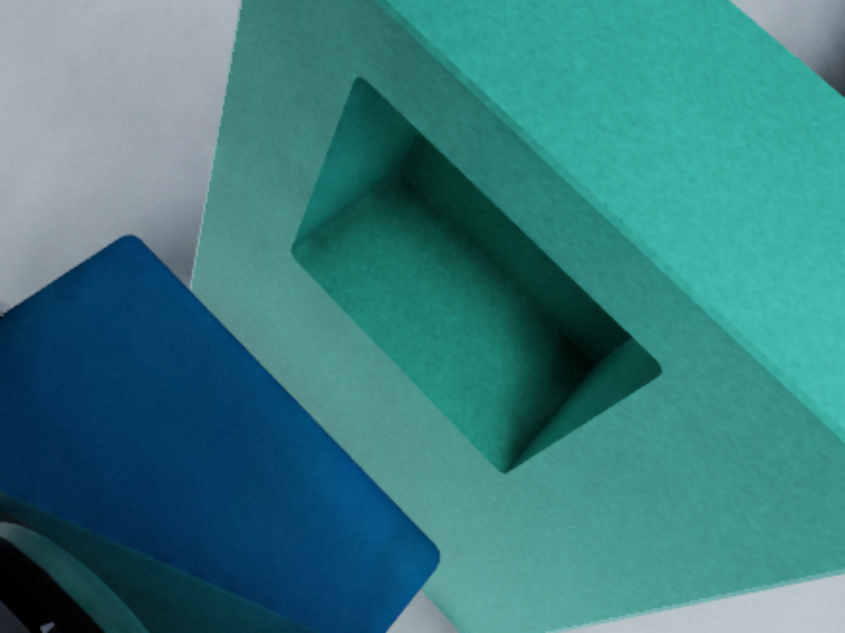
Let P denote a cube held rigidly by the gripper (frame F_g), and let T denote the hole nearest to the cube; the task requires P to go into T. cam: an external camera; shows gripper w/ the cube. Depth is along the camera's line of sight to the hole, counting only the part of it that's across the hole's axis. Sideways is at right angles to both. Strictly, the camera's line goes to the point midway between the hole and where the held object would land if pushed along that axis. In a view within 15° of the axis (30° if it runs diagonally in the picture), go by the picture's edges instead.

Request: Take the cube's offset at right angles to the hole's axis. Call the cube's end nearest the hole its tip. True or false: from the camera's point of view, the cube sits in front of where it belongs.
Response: False

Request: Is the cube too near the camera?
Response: No

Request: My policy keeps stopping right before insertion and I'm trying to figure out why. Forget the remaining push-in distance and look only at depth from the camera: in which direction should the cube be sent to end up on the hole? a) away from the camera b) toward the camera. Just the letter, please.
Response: b

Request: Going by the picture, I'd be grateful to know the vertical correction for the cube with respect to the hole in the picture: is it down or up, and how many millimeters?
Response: Down, 2.5 mm

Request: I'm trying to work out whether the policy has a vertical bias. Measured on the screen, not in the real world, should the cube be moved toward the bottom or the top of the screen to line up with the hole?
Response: Bottom

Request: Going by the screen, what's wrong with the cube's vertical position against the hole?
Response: It's high
